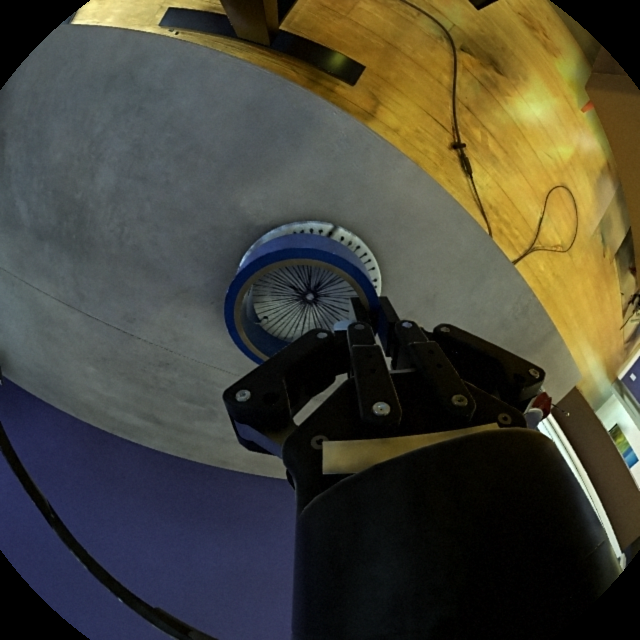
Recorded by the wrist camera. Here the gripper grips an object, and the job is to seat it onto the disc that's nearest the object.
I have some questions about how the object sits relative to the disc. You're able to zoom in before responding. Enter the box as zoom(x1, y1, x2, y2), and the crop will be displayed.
zoom(150, 130, 490, 470)
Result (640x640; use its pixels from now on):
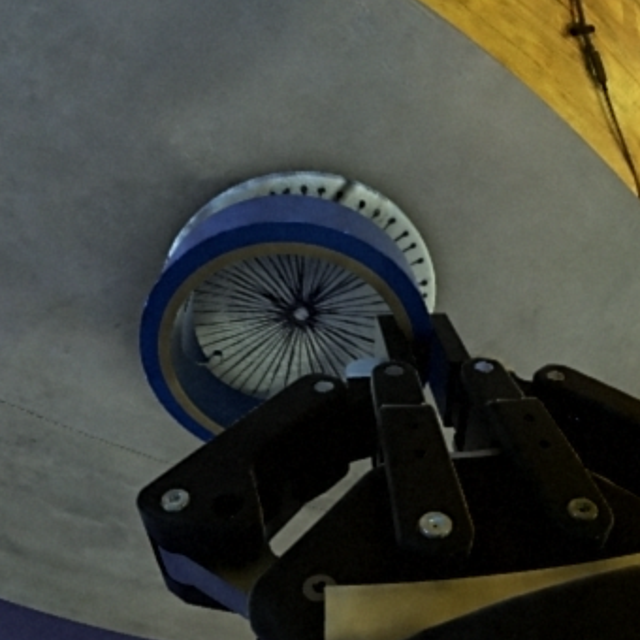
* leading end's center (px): (288, 322)
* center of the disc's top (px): (299, 313)
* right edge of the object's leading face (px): (421, 310)
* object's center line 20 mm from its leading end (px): (285, 355)
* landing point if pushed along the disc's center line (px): (286, 313)
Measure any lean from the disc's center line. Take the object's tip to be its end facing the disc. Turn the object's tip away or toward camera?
toward
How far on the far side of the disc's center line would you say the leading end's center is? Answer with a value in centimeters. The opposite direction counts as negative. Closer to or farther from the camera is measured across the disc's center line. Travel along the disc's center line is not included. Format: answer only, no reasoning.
-0.10
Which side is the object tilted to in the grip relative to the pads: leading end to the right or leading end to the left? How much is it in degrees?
0 deg
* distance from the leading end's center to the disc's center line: 0.48 cm
